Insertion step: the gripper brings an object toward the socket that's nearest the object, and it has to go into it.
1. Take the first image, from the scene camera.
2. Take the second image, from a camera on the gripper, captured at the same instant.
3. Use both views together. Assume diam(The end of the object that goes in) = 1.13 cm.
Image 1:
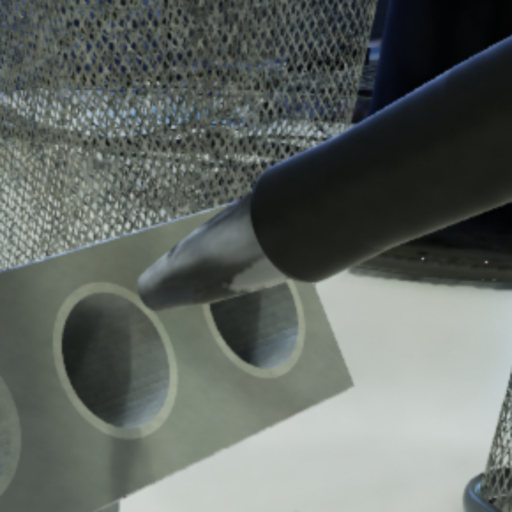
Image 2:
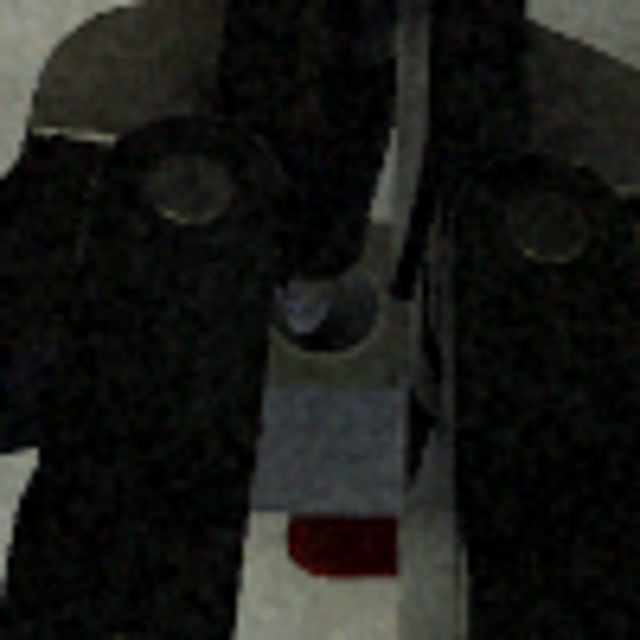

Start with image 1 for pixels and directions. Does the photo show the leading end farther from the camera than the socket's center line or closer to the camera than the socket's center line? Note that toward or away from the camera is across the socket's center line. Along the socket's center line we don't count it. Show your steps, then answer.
Image 1: leading end at [153, 291], socket at [117, 359]
Image 2: leading end at [302, 318], socket at [323, 304]
Let g be the gap along the axis, d the offset away from image 1's camera, and s the offset downward in image 1
s ≈ -4.9 mm
In image 1 it looks 6.0 mm out along the axis: 0.7 g + 0.72 d + 0.02 s = 6.0
In image 2 it looks -2.2 mm across the axis (right is positive): -0.98 d - 0.22 s = -2.2
Solving: g = 5.3 mm, d = 3.3 mm
Answer: farther
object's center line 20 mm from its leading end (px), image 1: [298, 223]
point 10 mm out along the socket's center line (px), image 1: [183, 332]
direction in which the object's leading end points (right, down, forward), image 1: [-0.63, 0.26, 0.73]
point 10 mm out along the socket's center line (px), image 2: [330, 264]
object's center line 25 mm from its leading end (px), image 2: [319, 212]
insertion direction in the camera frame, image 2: [-0.15, 0.61, 0.78]
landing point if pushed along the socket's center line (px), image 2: [299, 337]
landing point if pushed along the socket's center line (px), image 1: [119, 307]
